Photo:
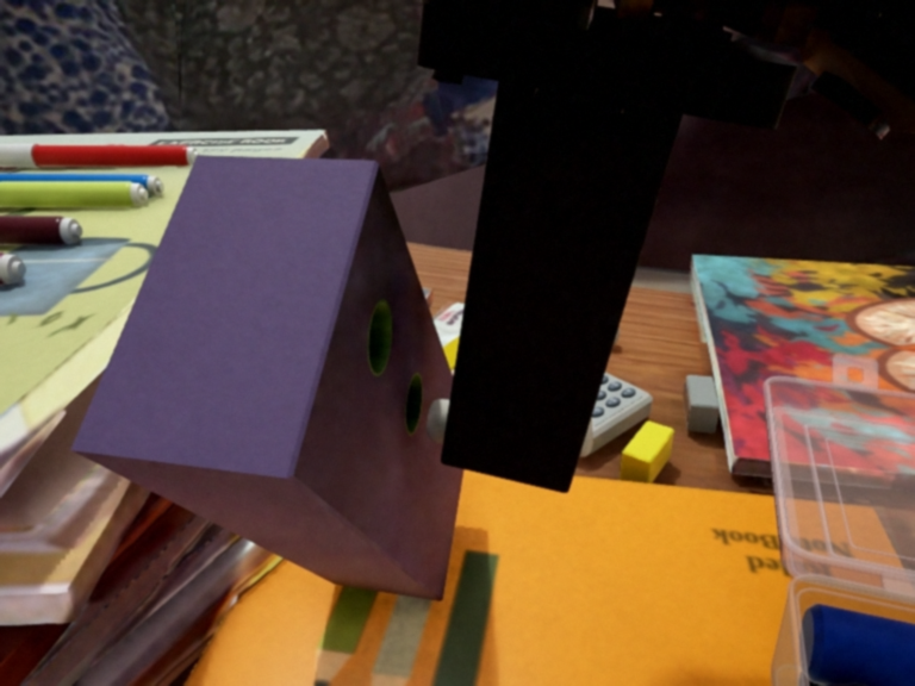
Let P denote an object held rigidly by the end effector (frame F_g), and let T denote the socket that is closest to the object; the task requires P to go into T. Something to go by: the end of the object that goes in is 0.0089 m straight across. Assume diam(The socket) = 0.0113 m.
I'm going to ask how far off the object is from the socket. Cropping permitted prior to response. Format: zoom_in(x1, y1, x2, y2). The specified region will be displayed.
zoom_in(350, 340, 500, 490)
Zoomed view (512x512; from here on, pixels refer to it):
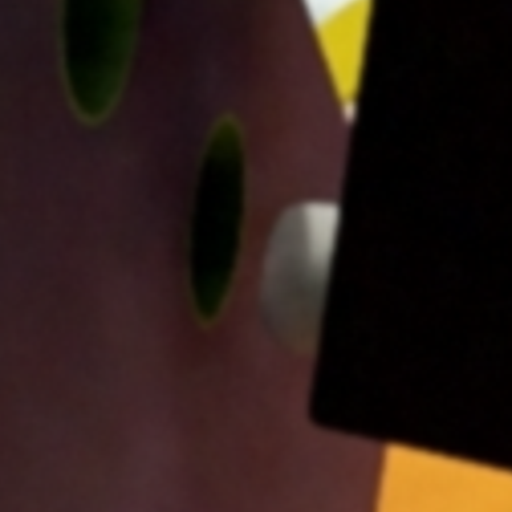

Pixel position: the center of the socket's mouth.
(218, 220)

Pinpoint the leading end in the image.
(264, 275)

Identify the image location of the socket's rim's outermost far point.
(242, 223)

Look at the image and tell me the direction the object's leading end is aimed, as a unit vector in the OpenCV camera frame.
[-0.98, -0.06, 0.20]

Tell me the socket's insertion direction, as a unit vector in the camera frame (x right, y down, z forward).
[-0.98, -0.08, 0.20]

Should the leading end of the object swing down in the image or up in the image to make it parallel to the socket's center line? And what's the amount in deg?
1° up

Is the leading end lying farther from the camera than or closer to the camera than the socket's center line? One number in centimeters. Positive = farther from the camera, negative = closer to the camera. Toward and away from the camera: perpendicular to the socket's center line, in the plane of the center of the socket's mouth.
0.18

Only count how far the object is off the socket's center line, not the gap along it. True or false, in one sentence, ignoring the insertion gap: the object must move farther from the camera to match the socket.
False, it must not move farther from the camera.
